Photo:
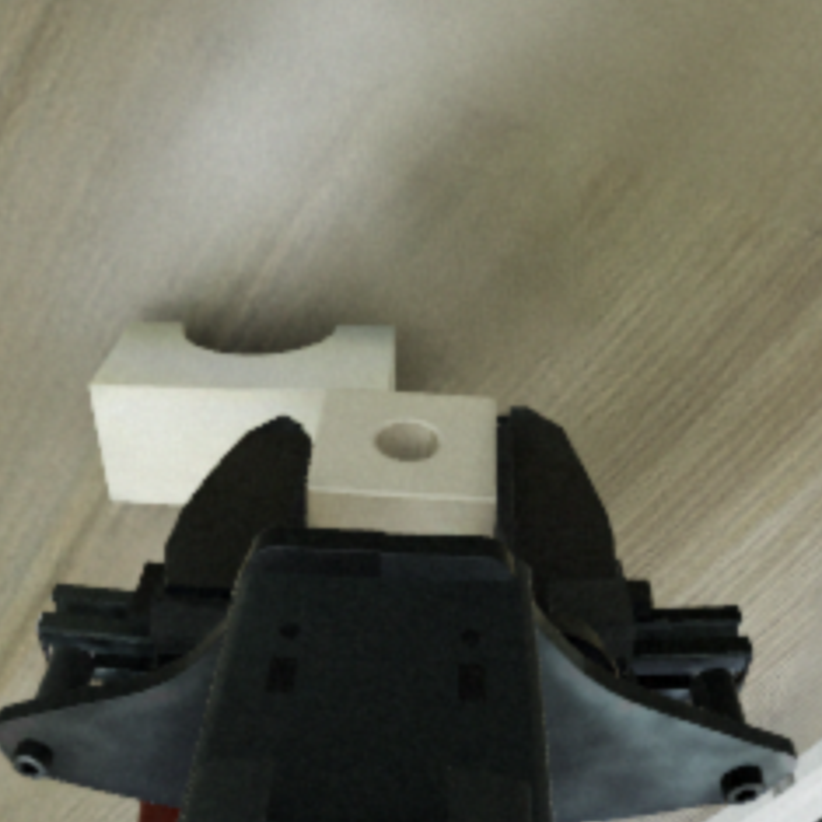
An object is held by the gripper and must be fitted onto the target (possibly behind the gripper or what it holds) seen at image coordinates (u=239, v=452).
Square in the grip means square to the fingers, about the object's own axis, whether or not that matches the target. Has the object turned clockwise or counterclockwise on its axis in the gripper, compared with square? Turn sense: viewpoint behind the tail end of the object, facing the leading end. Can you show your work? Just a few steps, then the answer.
Across its leading end, its midline runs from [323, 448] to [488, 459]
Square in the fingers, that would run from [323, 451] to [488, 456]
So it's rolled about 3° clockwise
So: Clockwise
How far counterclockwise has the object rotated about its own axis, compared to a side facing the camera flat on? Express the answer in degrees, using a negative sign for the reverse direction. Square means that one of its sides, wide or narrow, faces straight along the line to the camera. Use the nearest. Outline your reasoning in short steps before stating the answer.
Across its leading end, its midline runs from [323, 448] to [488, 459]
Square to the camera, that would run from [323, 448] to [488, 458]
So it's rolled about 0°
So: 0
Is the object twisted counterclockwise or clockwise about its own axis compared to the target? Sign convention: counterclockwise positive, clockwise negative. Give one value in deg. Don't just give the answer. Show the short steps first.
Across its leading end, its midline runs from [323, 448] to [488, 459]
Matched to the target, that would run from [323, 451] to [488, 455]
So it's rolled about 3° clockwise
So: -3
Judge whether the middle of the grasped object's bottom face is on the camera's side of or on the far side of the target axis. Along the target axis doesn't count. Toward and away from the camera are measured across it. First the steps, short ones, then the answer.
Leading end at [406, 454], target at [239, 452]
Gap along the axis ≈ 11.2 mm
Pushed straight on, it lands at [408, 421]
Its miss has a component of 65.4 px towards the camera
Scale that way ≈ 4.2 px/mm
Offset = 65.4 / 4.2 = 15.6 mm
So: Camera's side
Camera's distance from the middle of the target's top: 18.8 cm
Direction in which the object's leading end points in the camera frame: [0.07, -0.48, 0.87]
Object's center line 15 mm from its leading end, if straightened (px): [402, 503]
